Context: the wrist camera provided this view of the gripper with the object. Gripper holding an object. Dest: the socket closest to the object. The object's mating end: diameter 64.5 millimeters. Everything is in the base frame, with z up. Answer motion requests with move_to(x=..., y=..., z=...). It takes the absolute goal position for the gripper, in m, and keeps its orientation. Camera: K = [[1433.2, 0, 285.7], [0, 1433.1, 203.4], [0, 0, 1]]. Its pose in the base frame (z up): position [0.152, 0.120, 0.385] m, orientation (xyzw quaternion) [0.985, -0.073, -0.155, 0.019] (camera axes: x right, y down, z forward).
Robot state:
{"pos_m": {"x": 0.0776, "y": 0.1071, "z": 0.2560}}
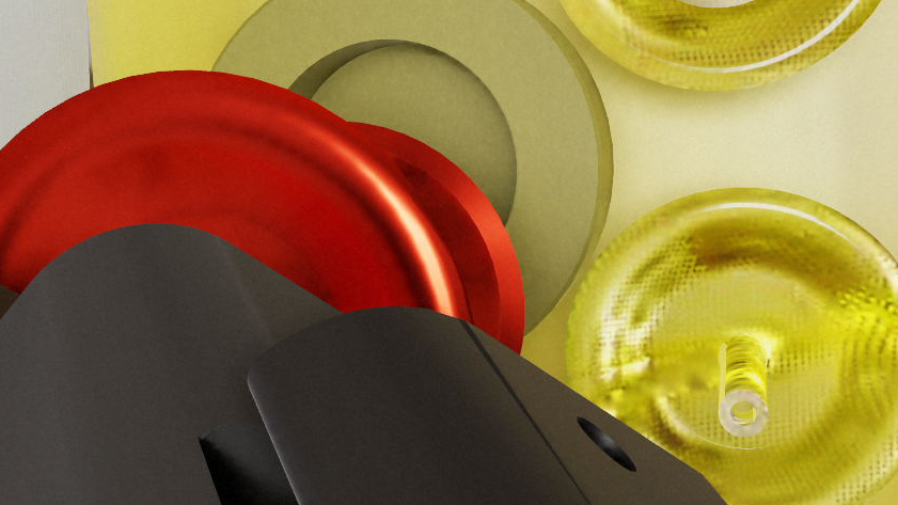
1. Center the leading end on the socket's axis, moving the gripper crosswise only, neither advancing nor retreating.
move_to(x=0.0608, y=0.1290, z=0.2560)
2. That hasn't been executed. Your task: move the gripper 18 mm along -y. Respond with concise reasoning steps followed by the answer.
Now at {"x": 0.0776, "y": 0.1071, "z": 0.2560}
Move by {"x": 0.0000, "y": -0.0180, "z": 0.0000}
x: 0.0776 + 0.0000 = 0.0776
y: 0.1071 - 0.0180 = 0.0891
z: 0.2560 + 0.0000 = 0.2560
Answer: move_to(x=0.0776, y=0.0891, z=0.2560)
